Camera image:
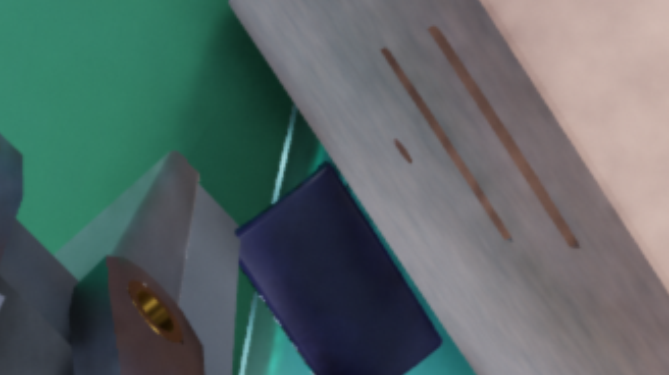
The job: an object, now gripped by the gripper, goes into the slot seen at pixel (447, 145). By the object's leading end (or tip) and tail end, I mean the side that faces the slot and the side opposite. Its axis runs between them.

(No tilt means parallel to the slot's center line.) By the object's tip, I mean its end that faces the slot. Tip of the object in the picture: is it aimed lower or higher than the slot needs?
higher
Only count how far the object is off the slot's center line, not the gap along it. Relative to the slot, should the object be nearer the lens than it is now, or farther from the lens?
Farther
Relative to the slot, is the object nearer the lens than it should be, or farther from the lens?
Nearer
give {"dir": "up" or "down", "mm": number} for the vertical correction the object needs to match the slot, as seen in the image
{"dir": "up", "mm": 6.9}
